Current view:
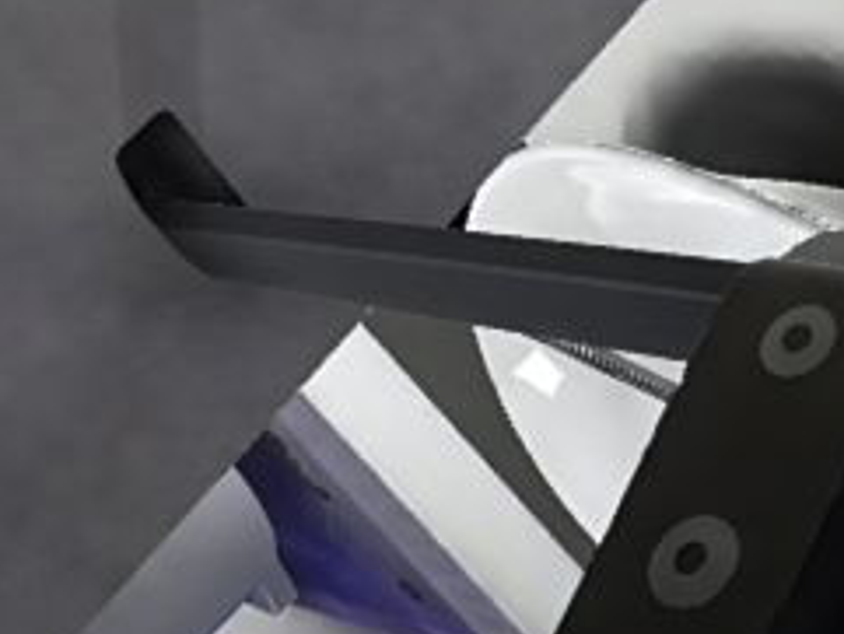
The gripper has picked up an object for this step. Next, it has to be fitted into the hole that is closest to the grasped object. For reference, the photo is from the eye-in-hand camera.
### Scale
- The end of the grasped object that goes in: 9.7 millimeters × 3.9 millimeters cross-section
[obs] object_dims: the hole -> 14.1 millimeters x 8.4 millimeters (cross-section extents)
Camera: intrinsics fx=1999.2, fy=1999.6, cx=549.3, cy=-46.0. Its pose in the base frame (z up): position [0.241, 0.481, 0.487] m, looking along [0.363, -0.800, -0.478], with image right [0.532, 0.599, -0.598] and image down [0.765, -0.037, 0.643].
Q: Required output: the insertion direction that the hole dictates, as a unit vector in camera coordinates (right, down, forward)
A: [-0.60, 0.04, 0.80]
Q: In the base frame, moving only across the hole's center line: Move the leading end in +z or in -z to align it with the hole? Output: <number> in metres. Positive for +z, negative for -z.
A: -0.004
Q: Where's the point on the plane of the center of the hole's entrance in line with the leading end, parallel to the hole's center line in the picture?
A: (171, 237)
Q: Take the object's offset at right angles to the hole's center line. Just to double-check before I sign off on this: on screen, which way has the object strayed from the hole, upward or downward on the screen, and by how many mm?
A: Downward, 5 mm
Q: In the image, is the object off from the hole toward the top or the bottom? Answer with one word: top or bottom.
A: bottom
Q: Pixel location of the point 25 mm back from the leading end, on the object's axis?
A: (363, 266)
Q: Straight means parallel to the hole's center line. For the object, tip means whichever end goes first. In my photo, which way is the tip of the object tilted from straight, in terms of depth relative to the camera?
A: Toward the camera
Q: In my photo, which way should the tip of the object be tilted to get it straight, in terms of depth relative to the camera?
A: Away from the camera
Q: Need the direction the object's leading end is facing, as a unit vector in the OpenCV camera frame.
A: [-0.74, 0.00, 0.68]
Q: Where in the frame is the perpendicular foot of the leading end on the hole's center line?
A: (190, 190)
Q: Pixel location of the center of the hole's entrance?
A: (179, 188)
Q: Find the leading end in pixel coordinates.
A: (183, 238)
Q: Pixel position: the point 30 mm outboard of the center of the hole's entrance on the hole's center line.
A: (343, 209)
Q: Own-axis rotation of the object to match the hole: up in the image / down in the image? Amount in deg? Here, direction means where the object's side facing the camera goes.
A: 9 degrees up
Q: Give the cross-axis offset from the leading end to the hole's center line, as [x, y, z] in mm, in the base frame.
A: [-2.9, 0.0, -3.5]
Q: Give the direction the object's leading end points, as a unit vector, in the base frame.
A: [-0.14, -0.98, 0.12]
